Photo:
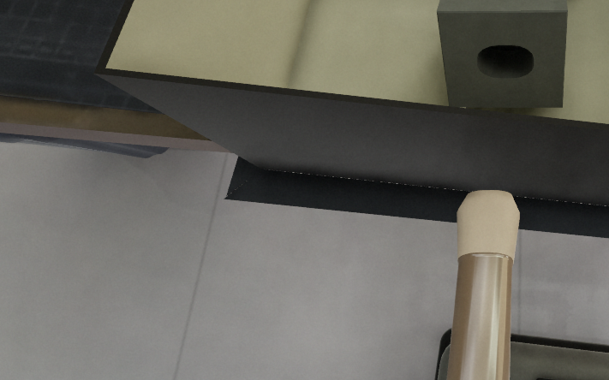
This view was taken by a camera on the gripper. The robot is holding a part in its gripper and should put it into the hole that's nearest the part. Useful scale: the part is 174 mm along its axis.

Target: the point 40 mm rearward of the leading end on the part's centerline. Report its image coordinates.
(480,349)
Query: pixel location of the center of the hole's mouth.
(505,62)
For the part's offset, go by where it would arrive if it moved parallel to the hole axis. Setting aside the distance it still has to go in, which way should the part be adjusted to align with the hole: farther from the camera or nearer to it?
Farther
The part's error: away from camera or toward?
Toward the camera.
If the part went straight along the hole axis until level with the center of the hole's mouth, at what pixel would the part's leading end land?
(501,47)
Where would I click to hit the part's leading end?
(489,197)
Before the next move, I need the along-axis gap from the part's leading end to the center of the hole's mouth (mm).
72.6 mm
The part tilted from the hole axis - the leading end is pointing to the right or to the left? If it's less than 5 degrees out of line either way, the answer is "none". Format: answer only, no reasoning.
none
